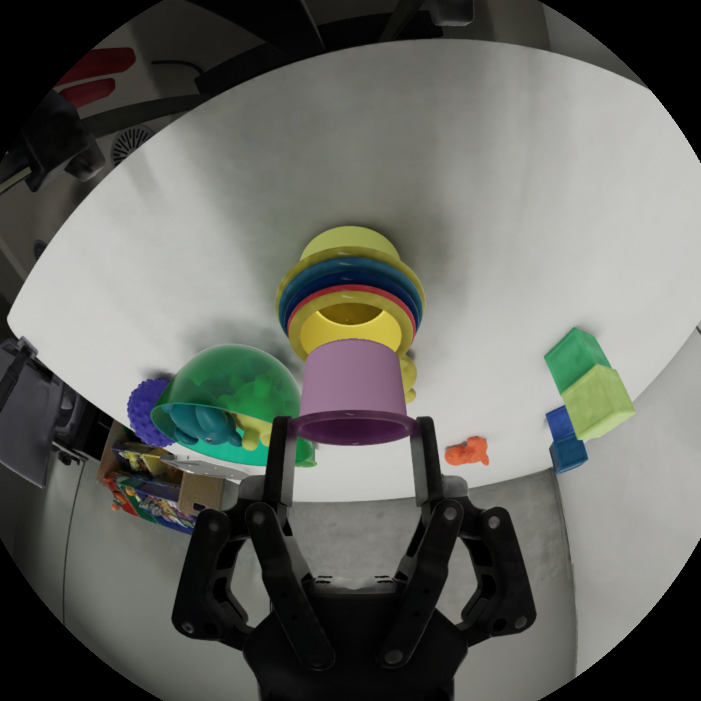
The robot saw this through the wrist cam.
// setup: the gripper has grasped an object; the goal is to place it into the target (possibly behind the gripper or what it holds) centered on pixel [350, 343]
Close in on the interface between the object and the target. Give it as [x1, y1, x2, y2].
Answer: [250, 280, 440, 470]
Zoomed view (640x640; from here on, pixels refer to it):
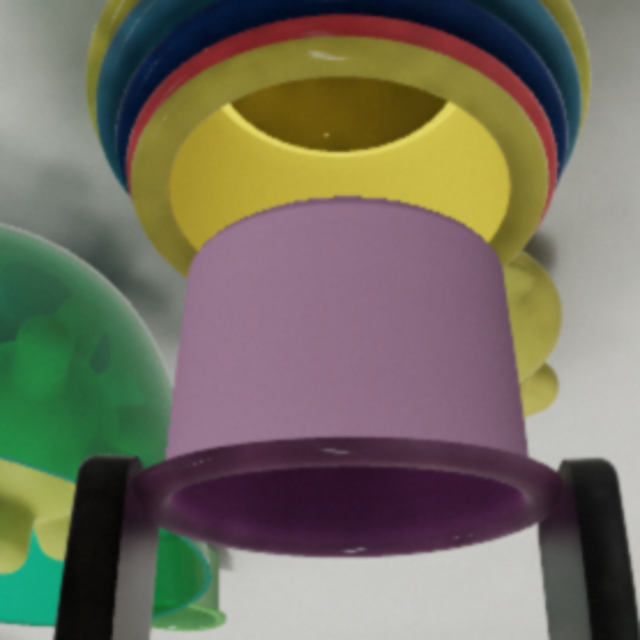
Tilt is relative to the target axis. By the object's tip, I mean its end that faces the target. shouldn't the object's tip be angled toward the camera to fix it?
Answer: no
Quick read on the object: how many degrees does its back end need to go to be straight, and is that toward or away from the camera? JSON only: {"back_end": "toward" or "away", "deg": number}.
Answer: {"back_end": "toward", "deg": 8}
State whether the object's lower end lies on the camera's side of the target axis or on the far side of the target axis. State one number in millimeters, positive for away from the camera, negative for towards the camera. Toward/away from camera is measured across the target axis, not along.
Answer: +4.3
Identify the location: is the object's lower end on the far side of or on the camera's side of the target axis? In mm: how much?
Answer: far side, 4.3 mm
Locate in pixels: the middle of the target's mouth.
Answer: (339, 212)
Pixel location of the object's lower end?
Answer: (345, 272)
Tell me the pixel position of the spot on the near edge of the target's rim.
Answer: (338, 78)
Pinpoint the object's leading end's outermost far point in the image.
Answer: (346, 335)
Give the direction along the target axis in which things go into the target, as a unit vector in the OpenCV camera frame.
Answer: [0.00, -0.78, 0.63]
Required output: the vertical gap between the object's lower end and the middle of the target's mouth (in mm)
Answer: 8.6 mm
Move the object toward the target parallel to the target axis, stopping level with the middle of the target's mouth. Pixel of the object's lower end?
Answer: (345, 229)
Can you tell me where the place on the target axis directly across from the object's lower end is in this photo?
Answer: (340, 255)
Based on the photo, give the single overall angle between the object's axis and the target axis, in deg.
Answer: 8°
